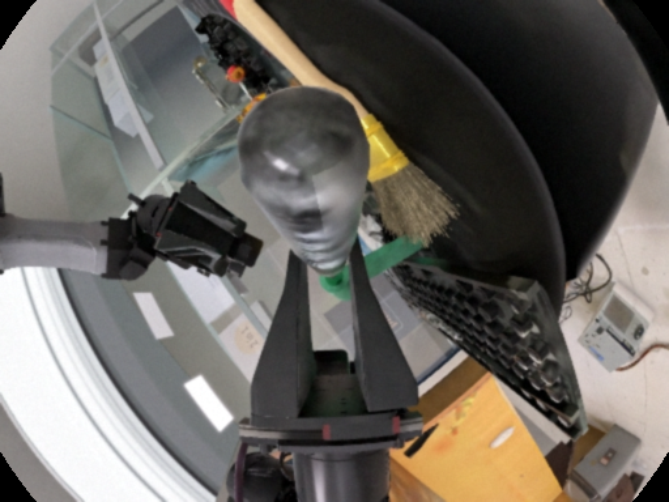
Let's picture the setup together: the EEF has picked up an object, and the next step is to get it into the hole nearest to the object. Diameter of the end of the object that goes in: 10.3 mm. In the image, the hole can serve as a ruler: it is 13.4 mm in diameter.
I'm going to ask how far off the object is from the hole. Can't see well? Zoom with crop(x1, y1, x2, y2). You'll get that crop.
crop(270, 220, 410, 360)
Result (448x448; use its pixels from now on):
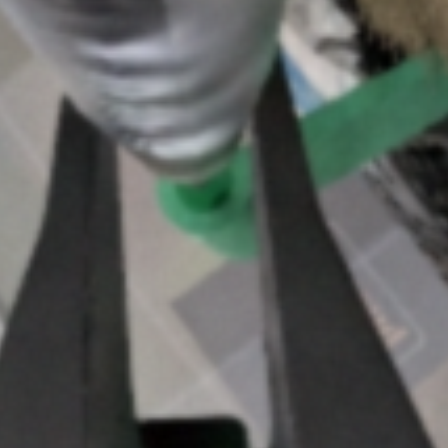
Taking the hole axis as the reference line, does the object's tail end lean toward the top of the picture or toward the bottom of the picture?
Down
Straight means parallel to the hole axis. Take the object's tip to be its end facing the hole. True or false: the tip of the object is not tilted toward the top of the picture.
False
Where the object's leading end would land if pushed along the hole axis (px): (204, 184)
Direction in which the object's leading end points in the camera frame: [0.03, 0.25, 0.97]
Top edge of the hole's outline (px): (203, 154)
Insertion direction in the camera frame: [0.27, 0.34, 0.90]
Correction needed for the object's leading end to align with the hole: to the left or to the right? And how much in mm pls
Left, 0.1 mm
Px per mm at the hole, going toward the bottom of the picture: 4.4
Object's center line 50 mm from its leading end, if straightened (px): (112, 100)
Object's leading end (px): (198, 179)
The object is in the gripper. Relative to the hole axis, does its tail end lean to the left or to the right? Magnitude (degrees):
Right, 14°
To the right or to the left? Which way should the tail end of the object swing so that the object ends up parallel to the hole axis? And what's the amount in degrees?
Left, 14°
